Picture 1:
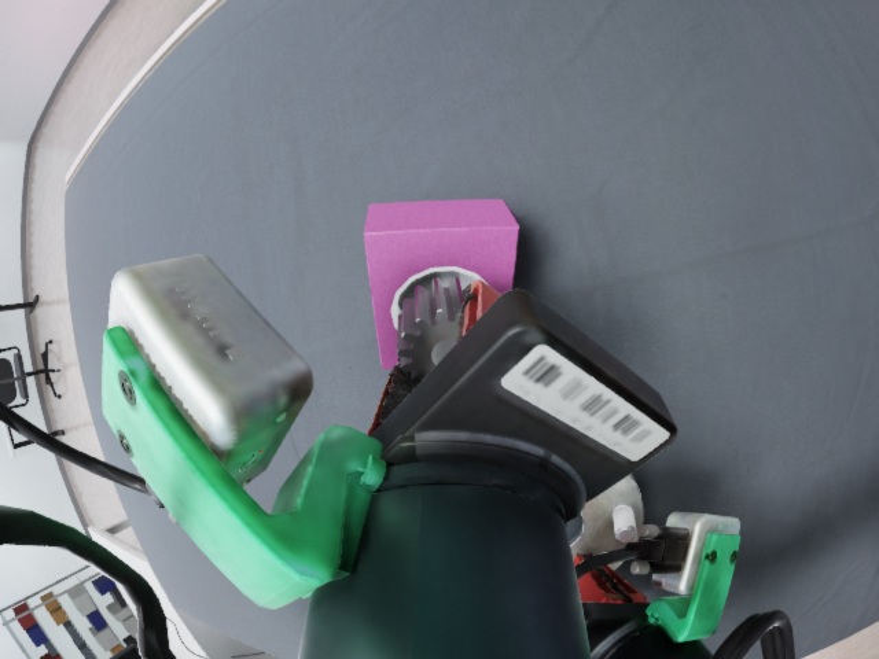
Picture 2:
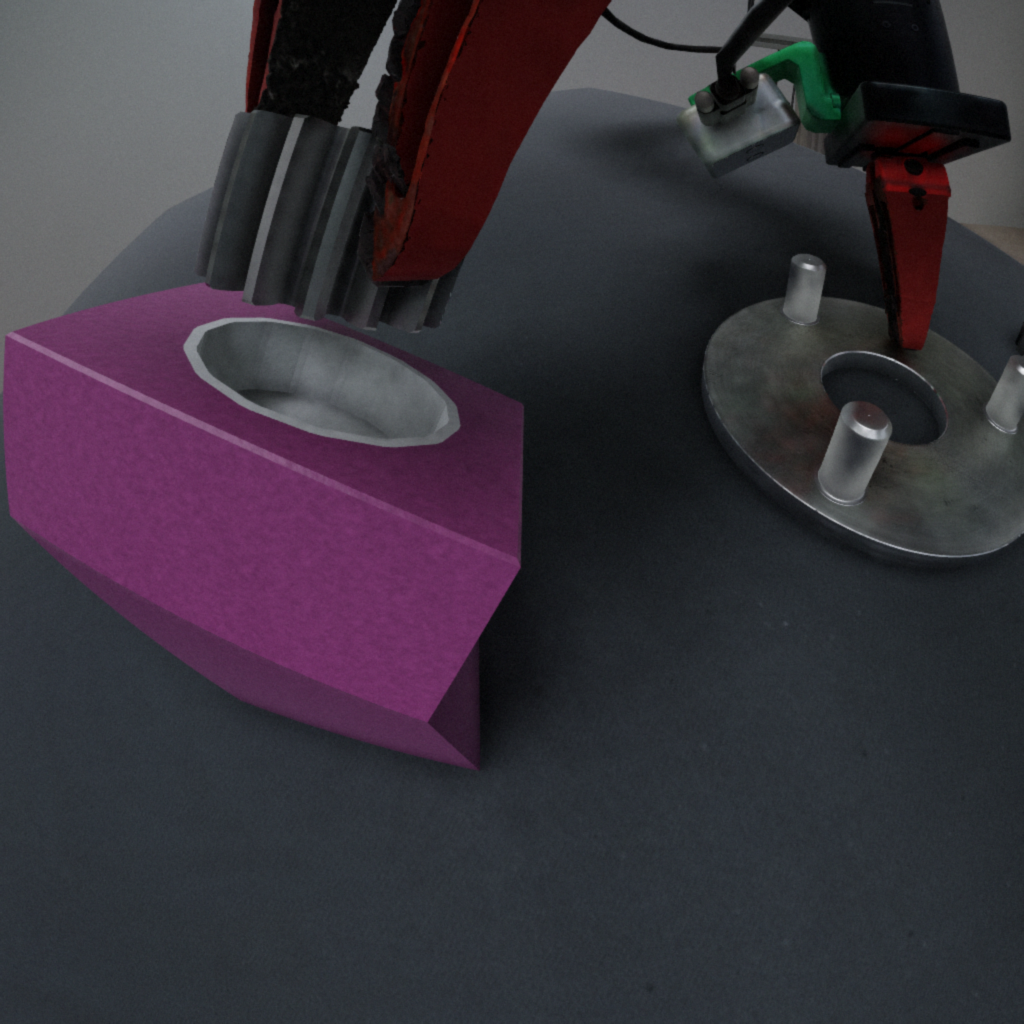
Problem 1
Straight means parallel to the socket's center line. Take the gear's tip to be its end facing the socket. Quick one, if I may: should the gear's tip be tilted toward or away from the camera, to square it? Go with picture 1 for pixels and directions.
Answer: Toward
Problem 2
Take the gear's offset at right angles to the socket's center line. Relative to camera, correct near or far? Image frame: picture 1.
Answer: Far
